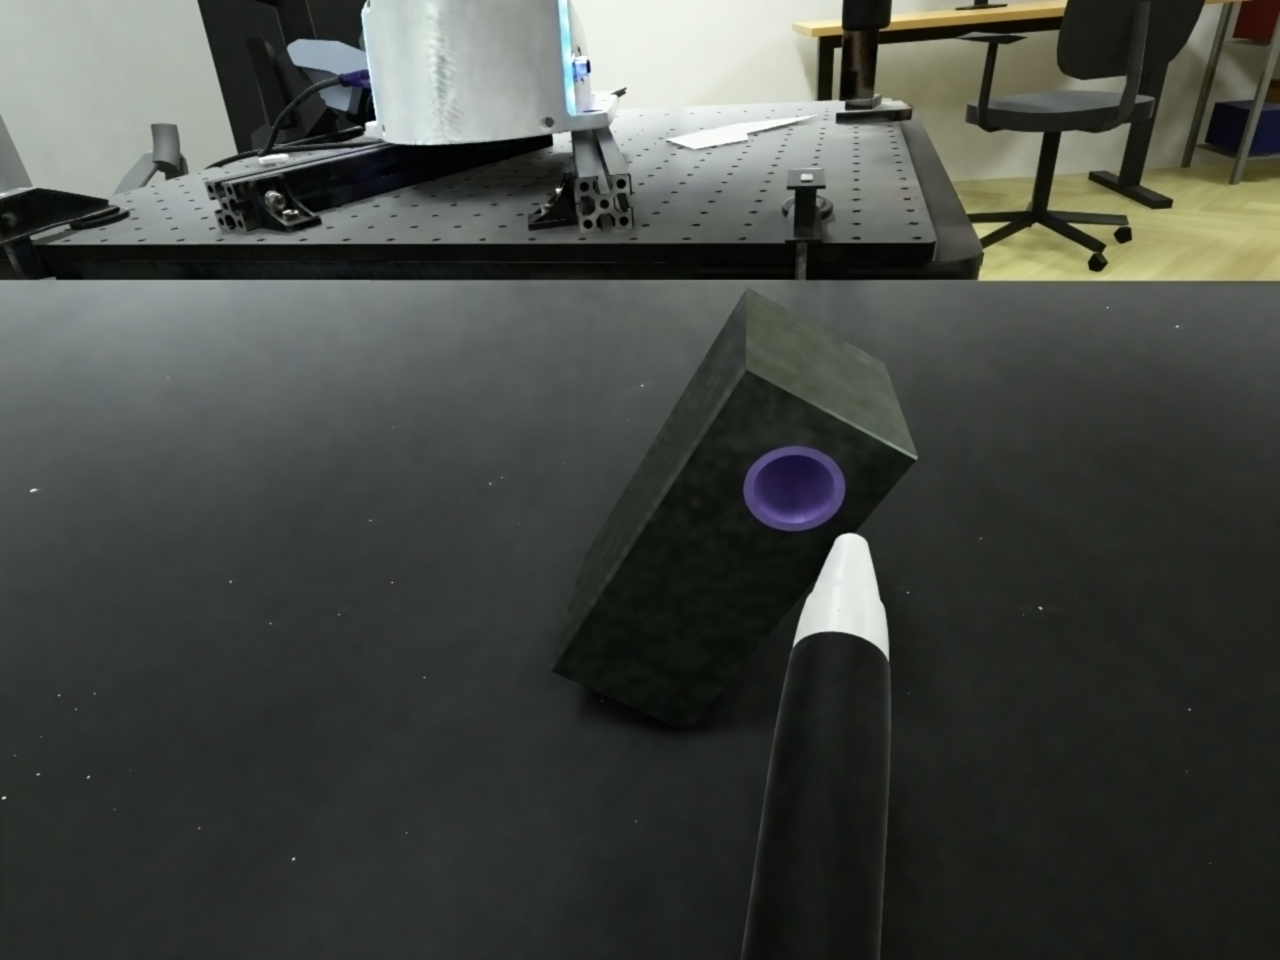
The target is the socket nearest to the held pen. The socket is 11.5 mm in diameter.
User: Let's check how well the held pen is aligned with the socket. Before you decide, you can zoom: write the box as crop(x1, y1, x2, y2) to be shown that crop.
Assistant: crop(680, 260, 1160, 740)
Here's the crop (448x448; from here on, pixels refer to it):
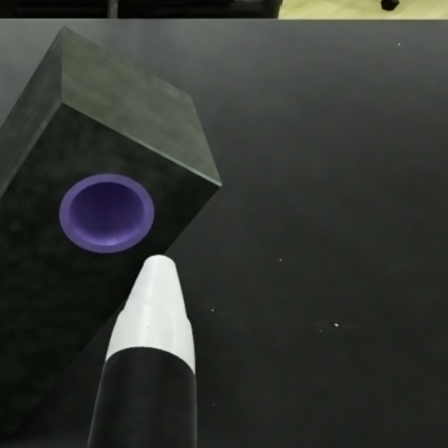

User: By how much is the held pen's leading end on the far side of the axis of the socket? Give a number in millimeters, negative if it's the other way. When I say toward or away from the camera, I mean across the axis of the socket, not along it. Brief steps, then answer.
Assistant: Leading end at (159, 264), socket at (106, 214)
Gap along the axis ≈ 14.4 mm
Pushed straight in, it lands at (149, 208)
Its miss has a component of 0.8 px closer to the camera
Scale that way ≈ 5.56 px/mm
Offset = 0.8 / 5.56 = 0.1 mm
So: -0.1

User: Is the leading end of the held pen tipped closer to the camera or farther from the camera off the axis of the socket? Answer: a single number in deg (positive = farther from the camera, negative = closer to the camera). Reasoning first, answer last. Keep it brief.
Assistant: If it were straight, the held pen would be seen about 36° from end-on
It's seen about 44° from end-on
Its back end leans 44 - 36 = 8° farther from the camera, so its leading end points closer to the camera
So: -8

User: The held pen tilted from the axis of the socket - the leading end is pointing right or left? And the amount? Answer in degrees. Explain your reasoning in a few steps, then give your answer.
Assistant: Leading end at (159, 264)
20 mm back along its center line: (147, 385)
If it were straight, that would be at (178, 369)
The difference has a component of 32.7 px left
At about 9.07 px/mm, that's 32.7 / 9.07 = 3.6 mm
Its back end leans asin(3.6 / 20) = 10° that way, so its leading end points right
So: Right, 10°

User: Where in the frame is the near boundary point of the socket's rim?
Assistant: (101, 182)

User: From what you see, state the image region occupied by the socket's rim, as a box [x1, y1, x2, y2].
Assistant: [68, 182, 144, 245]

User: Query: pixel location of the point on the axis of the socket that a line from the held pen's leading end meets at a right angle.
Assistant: (110, 270)
